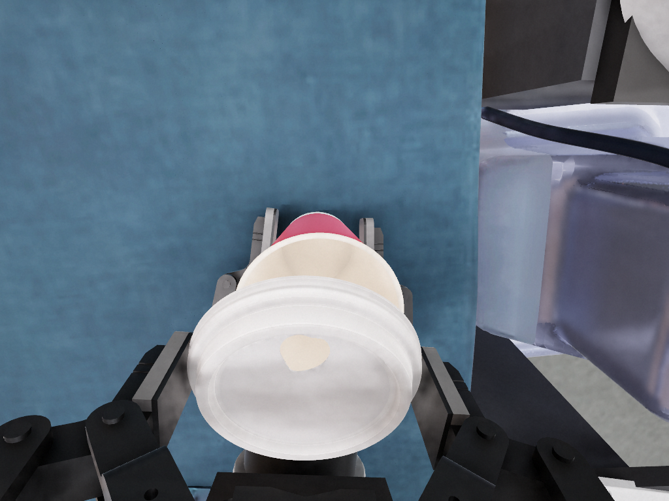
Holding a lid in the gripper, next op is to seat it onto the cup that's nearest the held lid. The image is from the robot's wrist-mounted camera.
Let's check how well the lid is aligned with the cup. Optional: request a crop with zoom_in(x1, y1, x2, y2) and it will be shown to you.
zoom_in(180, 131, 550, 501)
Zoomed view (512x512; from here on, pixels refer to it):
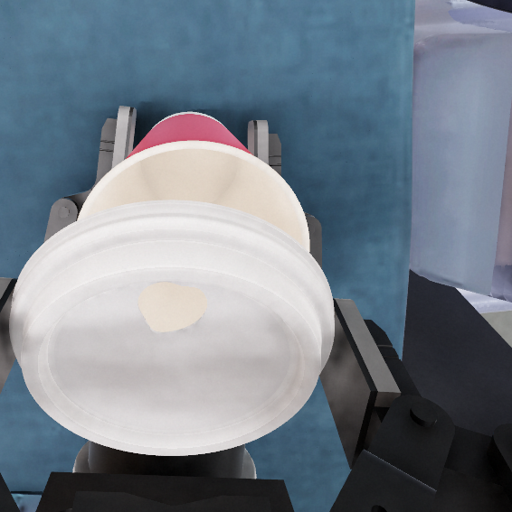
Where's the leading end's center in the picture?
(174, 327)
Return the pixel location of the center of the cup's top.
(192, 256)
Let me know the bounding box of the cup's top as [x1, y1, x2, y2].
[72, 141, 311, 356]
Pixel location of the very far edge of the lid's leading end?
(176, 418)
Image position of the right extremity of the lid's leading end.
(331, 327)
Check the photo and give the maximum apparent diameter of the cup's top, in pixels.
239 px
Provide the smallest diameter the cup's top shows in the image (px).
214 px
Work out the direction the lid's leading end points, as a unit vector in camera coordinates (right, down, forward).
[-0.03, -0.54, 0.84]
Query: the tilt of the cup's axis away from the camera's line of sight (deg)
27°
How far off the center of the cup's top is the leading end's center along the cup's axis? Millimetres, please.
39 mm
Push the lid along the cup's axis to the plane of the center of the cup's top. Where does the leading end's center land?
(177, 257)
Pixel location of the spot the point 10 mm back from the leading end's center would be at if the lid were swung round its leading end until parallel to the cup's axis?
(174, 351)
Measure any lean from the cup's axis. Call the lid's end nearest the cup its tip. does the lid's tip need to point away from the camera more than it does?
yes
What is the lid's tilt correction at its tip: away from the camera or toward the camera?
The tip needs 15° away from the camera.
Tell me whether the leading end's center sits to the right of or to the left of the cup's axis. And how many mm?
left, 5 mm
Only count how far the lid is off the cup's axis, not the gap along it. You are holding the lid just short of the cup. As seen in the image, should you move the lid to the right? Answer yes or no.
Yes
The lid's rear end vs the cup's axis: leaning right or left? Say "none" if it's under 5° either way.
none
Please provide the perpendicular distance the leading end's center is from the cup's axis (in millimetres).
5 mm
